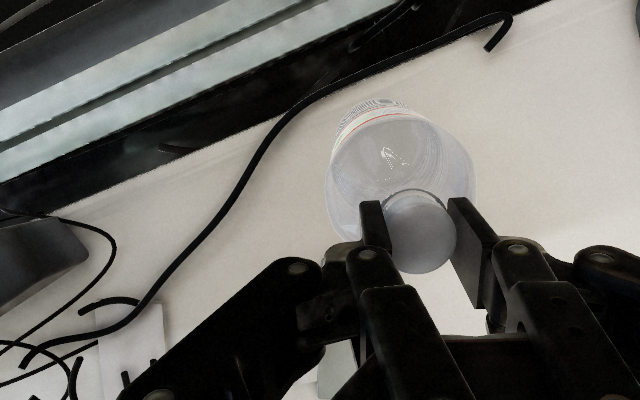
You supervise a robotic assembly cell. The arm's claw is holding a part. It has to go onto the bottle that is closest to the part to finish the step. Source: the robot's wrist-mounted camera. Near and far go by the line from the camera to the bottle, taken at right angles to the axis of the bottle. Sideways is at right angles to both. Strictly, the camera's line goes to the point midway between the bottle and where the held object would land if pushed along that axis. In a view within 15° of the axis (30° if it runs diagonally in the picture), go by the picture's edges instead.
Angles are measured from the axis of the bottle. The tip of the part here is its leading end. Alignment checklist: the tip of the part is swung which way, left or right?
left
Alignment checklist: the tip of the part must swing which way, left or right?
right
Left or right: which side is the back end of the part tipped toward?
Right
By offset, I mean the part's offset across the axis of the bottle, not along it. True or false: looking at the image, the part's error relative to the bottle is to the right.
False
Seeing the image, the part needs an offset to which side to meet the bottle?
The right
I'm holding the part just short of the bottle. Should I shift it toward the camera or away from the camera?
I should shift it toward the camera.
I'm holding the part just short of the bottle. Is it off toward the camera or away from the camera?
It's off away from the camera.
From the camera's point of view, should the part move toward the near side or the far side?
Toward the near side.
